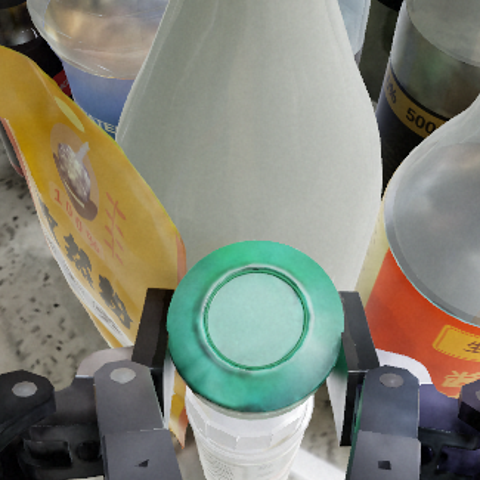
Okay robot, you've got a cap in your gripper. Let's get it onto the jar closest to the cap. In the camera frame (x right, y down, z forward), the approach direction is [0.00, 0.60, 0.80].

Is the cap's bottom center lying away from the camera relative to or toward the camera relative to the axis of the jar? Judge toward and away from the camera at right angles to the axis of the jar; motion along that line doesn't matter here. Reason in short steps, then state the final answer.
Bottom at [255, 340], jar at [249, 376]
Gap along the axis ≈ 21.7 mm
Pushed straight on, it lands at [251, 370]
Its miss has a component of 6.0 px away from the camera
Scale that way ≈ 3.35 px/mm
Offset = 6.0 / 3.35 = 1.8 mm
Final answer: Away

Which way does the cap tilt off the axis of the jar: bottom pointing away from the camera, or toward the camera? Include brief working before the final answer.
Bottom at [255, 340]
10 mm back along its center line: [257, 329]
If it were straight, that would be at [257, 324]
The difference has a component of 4.7 px toward the camera
At about 3.85 px/mm, that's 4.7 / 3.85 = 1.2 mm
Its top leans asin(1.2 / 10) = 7° that way, so its bottom points away from the camera
Final answer: Away
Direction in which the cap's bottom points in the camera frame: [0.00, 0.49, 0.87]
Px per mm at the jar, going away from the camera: 3.4
